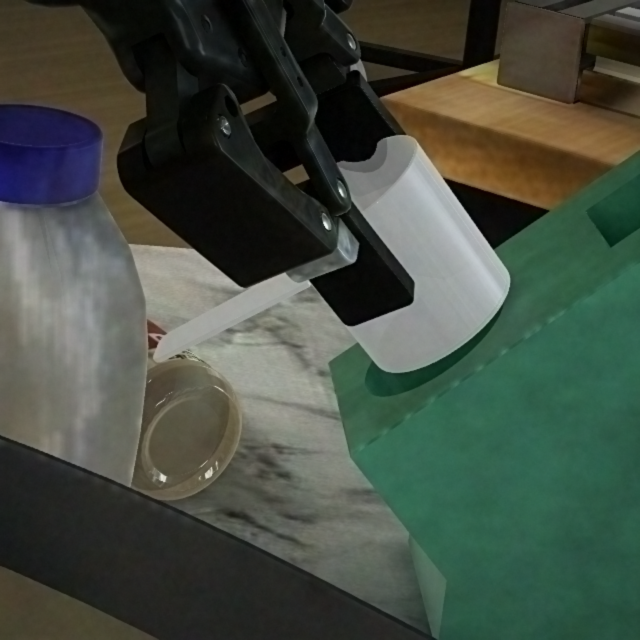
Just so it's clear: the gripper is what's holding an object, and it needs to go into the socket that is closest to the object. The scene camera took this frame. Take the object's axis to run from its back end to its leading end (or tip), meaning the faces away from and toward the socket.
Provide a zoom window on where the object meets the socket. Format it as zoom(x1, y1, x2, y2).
zoom(240, 120, 610, 490)
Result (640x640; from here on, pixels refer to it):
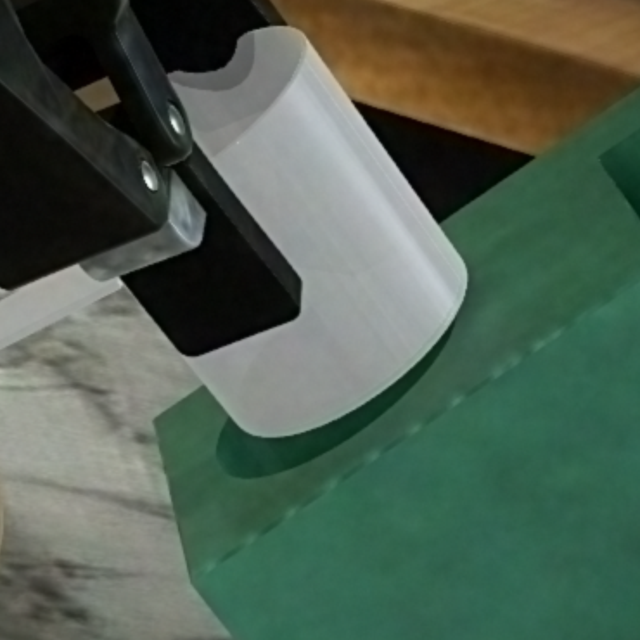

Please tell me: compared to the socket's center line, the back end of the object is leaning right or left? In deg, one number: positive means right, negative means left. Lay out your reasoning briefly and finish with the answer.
Leading end at (352, 346)
30 mm back along its center line: (250, 208)
If it were straight, that would be at (249, 207)
The difference has a component of 0.5 px right
At about 6.24 px/mm, that's 0.5 / 6.24 = 0.1 mm
Its back end leans asin(0.1 / 30) = 0° that way
So: 0

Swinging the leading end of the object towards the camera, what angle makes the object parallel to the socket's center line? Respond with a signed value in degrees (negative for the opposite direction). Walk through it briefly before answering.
If it were straight, the object would be seen about 68° from end-on
It's seen about 66° from end-on
Its back end leans 68 - 66 = 2° closer to the camera, so its leading end points farther from the camera
So: 2

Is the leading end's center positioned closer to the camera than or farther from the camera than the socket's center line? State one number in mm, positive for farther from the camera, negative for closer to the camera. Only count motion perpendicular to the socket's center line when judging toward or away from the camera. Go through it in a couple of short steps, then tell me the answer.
Leading end at (352, 346), socket at (335, 380)
Gap along the axis ≈ 2.1 mm
Pushed straight in, it lands at (359, 356)
Its miss has a component of 5.2 px farther from the camera
Scale that way ≈ 2.33 px/mm
Offset = 5.2 / 2.33 = 2.2 mm
So: 2.2
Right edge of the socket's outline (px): (451, 294)
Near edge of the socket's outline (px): (368, 426)
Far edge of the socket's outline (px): (303, 337)
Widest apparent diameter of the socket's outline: 289 px
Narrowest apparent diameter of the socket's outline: 107 px
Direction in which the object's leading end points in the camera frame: [0.56, 0.74, 0.37]
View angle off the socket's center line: 68°
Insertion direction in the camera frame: [0.57, 0.74, 0.35]
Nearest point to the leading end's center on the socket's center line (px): (328, 371)
